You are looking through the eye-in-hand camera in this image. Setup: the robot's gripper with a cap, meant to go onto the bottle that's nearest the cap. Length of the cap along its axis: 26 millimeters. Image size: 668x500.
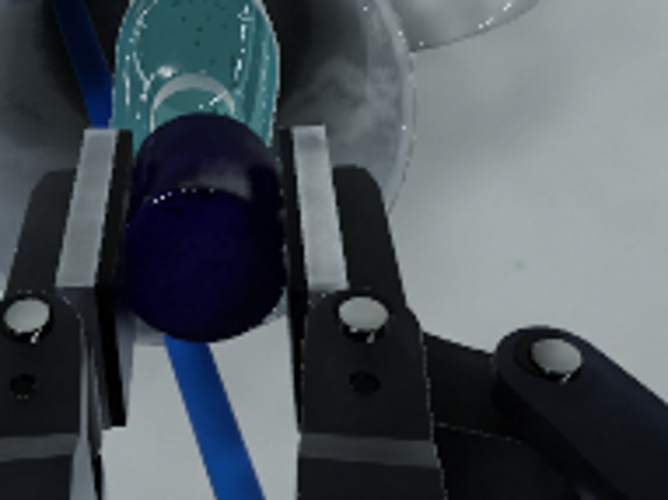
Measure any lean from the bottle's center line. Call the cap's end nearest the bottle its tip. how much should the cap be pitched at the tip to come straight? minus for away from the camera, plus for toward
-7°

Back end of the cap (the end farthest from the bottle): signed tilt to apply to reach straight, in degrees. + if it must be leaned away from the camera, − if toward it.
-7°

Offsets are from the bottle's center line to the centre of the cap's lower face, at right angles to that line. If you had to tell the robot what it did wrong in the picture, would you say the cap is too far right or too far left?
I'd say it's too far right.

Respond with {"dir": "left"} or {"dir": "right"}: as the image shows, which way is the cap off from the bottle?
{"dir": "right"}

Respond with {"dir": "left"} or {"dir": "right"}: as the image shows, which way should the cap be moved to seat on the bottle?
{"dir": "left"}
